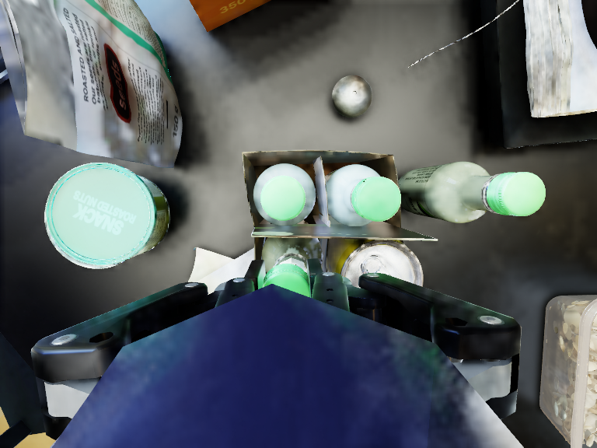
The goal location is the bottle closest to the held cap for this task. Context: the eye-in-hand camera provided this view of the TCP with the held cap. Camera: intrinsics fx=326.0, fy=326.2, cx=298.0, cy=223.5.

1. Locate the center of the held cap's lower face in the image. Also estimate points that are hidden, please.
(286, 286)
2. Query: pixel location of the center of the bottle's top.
(292, 280)
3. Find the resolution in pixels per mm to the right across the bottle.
1.7
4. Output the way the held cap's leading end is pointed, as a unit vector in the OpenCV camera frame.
[-0.03, -0.11, 0.99]
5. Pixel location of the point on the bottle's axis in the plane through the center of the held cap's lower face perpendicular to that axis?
(292, 286)
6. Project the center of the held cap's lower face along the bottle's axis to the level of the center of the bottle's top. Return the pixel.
(287, 279)
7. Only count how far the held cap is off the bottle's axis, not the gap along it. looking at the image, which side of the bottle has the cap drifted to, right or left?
left
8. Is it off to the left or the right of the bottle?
left
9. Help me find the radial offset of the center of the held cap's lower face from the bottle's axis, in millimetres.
3.0
